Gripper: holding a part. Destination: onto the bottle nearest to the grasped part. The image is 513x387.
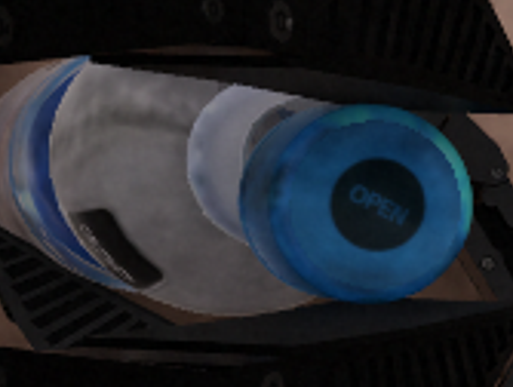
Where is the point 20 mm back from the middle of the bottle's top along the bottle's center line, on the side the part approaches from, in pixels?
(349, 160)
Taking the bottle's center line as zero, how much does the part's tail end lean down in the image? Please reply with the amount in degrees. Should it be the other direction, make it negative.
+1
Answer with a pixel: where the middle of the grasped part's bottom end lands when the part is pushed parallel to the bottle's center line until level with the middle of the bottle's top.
(284, 199)
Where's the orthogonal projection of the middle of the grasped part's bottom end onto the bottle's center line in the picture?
(371, 160)
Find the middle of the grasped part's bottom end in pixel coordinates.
(342, 201)
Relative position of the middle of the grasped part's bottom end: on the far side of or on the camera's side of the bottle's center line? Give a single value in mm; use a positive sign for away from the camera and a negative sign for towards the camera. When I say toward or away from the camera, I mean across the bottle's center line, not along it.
-4.8
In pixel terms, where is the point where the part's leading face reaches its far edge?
(437, 200)
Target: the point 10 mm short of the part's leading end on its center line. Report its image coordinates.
(363, 203)
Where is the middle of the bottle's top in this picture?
(311, 162)
